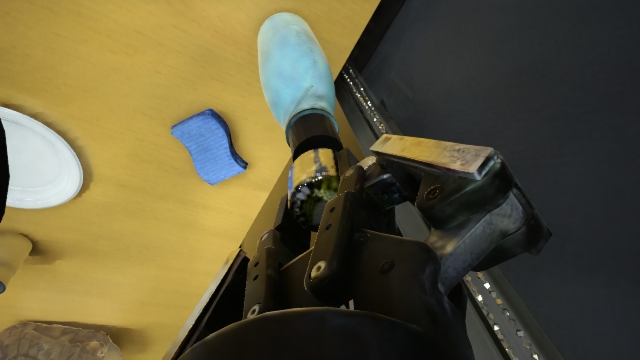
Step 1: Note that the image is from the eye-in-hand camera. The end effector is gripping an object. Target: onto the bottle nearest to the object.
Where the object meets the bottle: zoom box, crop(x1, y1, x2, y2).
crop(260, 110, 380, 230)
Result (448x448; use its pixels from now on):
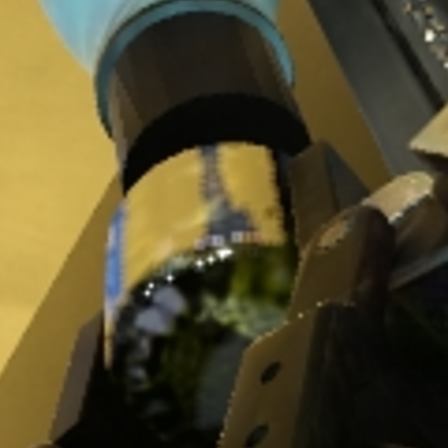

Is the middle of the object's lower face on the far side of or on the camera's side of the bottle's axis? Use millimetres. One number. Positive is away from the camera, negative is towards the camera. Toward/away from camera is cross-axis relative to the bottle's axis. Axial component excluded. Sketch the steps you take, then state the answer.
Leading end at (228, 249), bottle at (220, 178)
Gap along the axis ≈ 14.1 mm
Pushed straight on, it lands at (214, 198)
Its miss has a component of 17.9 px away from the camera
Scale that way ≈ 4.72 px/mm
Offset = 17.9 / 4.72 = 3.8 mm
=> 3.8

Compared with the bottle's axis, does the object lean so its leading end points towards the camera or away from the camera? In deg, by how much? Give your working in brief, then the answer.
If it were straight, the object would be seen about 40° from end-on
It's seen about 33° from end-on
Its back end leans 40 - 33 = 7° towards the camera, so its leading end points away from the camera
=> 7 deg away
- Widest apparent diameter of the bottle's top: 199 px
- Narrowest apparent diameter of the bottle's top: 160 px
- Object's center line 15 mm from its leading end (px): (235, 302)
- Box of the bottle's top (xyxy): [120, 91, 317, 256]
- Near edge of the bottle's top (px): (197, 95)
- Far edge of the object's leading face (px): (253, 342)
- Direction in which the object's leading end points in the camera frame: [-0.07, -0.54, 0.84]
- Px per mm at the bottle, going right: 5.9
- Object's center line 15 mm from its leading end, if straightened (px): (244, 310)
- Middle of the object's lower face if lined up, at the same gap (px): (235, 228)
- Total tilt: 9 deg
